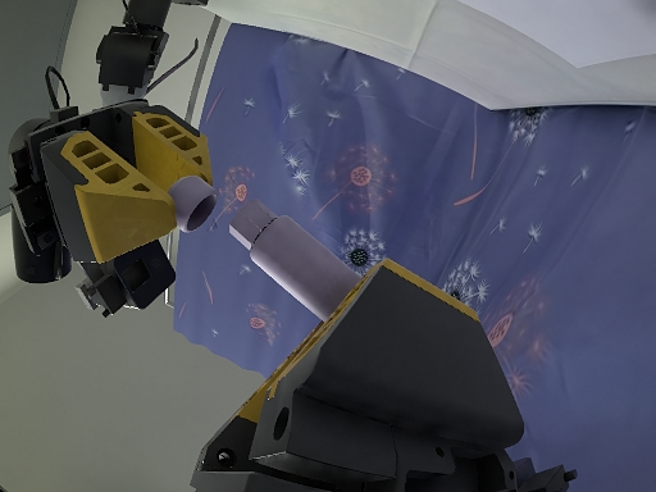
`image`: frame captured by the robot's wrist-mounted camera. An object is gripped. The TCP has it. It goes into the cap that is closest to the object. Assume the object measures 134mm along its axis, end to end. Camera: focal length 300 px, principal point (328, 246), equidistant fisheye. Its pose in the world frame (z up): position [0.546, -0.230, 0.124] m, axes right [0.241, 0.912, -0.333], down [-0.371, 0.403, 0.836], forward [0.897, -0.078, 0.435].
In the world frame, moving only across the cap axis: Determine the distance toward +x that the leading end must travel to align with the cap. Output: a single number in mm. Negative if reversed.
-2.8
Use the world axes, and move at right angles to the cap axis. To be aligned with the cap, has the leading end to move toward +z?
Yes
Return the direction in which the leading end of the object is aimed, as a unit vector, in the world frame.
[0.11, -0.96, -0.25]
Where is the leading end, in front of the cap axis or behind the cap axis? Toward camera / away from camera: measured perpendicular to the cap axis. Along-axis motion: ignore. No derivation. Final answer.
In front
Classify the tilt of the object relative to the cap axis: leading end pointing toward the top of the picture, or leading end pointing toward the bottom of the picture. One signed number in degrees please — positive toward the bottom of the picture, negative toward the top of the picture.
-4
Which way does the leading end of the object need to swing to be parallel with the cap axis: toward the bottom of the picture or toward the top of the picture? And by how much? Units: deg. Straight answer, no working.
4 degrees down
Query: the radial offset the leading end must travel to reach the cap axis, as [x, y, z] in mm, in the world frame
[-2.8, -2.3, 9.0]
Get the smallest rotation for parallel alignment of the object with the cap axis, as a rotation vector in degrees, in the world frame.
[-1, 2, -6]
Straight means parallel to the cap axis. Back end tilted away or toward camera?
toward
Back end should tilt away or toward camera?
away
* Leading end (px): (243, 215)
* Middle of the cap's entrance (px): (202, 212)
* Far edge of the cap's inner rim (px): (208, 216)
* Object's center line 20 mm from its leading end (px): (281, 249)
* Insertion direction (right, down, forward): [-0.80, -0.60, -0.03]
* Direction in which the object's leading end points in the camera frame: [-0.77, -0.64, 0.06]
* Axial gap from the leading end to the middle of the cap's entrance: 15.9 mm
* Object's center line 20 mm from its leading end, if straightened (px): (284, 246)
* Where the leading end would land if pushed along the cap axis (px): (214, 192)
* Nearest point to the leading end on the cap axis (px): (230, 235)
